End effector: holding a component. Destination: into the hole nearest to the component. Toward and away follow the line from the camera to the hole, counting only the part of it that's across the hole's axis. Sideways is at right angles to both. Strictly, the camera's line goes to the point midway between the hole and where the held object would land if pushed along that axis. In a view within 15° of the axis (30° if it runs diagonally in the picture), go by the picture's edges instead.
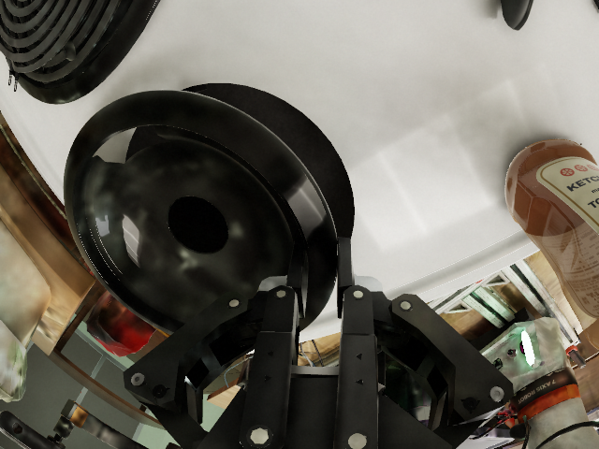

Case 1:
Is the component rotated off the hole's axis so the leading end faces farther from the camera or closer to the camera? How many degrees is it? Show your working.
Leading end at [197, 225]
30 mm back along its center line: [179, 250]
If it were straight, that would be at [177, 252]
The difference has a component of 2.0 px closer to the camera
At about 0.96 px/mm, that's 2.0 / 0.96 = 2.1 mm
Its rear end leans asin(2.1 / 30) = 4° that way, so its leading end points farther from the camera
Final answer: farther, 4°

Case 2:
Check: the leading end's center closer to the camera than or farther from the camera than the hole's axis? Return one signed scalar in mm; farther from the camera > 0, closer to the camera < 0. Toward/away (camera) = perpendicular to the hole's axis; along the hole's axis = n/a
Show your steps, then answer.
Leading end at [197, 225], hole at [225, 212]
Gap along the axis ≈ 11.4 mm
Pushed straight in, it lands at [204, 216]
Its miss has a component of 16.3 px farther from the camera
Scale that way ≈ 1.03 px/mm
Offset = 16.3 / 1.03 = 15.8 mm
Final answer: 15.8

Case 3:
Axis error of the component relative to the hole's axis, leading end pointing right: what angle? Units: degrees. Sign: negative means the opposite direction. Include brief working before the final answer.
Leading end at [197, 225]
30 mm back along its center line: [179, 250]
If it were straight, that would be at [177, 252]
The difference has a component of 1.1 px right
At about 1.57 px/mm, that's 1.1 / 1.57 = 0.7 mm
Its rear end leans asin(0.7 / 30) = 1° that way, so its leading end points left
Final answer: -1
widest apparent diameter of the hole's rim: 243 px
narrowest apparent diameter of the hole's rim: 198 px
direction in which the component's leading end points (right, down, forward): [0.10, -0.53, 0.84]
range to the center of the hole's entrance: 19.9 cm
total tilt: 4°
